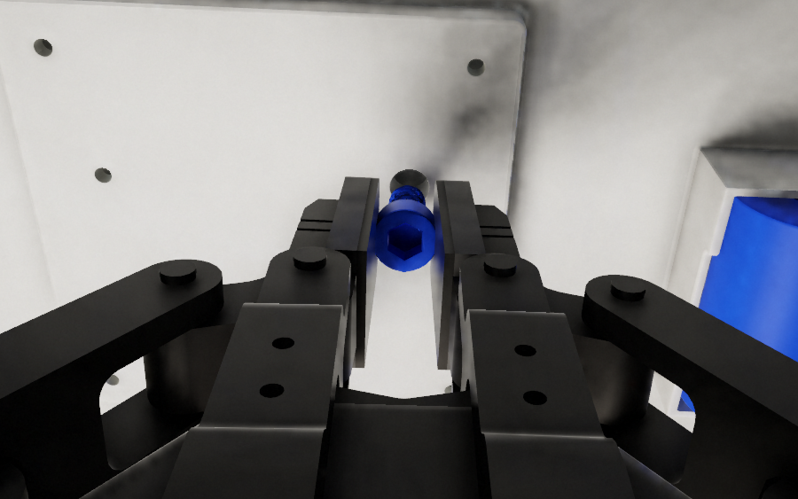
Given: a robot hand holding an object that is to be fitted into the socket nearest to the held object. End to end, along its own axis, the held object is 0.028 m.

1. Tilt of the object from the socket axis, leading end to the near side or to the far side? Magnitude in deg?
far side, 13°

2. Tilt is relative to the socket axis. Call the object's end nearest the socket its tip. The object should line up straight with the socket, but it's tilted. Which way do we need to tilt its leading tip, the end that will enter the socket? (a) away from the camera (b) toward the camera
b

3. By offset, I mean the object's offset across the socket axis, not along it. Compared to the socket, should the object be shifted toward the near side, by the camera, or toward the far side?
Toward the near side, 2.2 mm.

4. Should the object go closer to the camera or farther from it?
Closer

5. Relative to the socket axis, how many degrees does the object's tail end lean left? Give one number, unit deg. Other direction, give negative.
0

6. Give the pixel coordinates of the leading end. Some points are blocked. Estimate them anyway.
(407, 202)

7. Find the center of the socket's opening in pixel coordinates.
(409, 187)

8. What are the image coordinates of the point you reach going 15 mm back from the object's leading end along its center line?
(406, 221)

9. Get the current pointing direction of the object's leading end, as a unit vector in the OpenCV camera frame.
[-0.01, -0.30, 0.95]

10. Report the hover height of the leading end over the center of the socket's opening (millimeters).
3.1 mm

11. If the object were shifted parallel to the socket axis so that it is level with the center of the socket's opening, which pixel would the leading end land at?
(407, 195)

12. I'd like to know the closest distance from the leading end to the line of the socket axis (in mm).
2.3 mm
